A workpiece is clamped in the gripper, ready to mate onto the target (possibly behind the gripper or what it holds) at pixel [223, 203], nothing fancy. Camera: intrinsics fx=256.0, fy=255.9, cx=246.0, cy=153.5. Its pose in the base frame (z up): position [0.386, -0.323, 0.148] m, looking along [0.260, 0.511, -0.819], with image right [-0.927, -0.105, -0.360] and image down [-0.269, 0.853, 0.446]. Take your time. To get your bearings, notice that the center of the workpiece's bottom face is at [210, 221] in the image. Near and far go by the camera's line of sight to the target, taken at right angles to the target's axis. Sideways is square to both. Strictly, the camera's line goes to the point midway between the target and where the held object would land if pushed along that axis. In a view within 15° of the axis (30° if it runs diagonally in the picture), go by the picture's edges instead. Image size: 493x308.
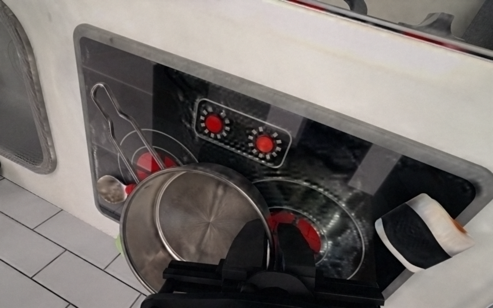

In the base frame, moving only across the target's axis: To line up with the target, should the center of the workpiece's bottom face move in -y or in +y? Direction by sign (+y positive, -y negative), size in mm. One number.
3.0
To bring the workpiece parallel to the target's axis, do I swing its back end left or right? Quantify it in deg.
left, 1°
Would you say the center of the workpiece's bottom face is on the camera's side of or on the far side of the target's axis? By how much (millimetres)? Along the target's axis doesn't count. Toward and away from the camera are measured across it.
camera's side, 3.4 mm
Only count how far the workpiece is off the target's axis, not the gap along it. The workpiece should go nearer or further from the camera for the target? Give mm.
Further, 3.4 mm.
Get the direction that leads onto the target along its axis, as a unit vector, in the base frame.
[0.00, 0.00, -1.00]
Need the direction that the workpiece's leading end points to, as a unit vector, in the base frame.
[0.13, 0.28, -0.95]
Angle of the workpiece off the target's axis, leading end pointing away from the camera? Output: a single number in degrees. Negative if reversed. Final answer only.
18
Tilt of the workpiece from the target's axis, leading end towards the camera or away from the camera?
away
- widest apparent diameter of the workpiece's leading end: 122 px
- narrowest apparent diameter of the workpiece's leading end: 105 px
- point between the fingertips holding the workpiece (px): [272, 238]
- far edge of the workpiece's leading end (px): [181, 261]
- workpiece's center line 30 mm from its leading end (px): [193, 245]
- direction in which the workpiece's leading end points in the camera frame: [0.19, -0.22, 0.96]
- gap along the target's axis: 24.9 mm
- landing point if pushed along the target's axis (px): [225, 200]
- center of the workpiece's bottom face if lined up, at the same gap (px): [208, 223]
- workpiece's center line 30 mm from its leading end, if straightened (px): [187, 254]
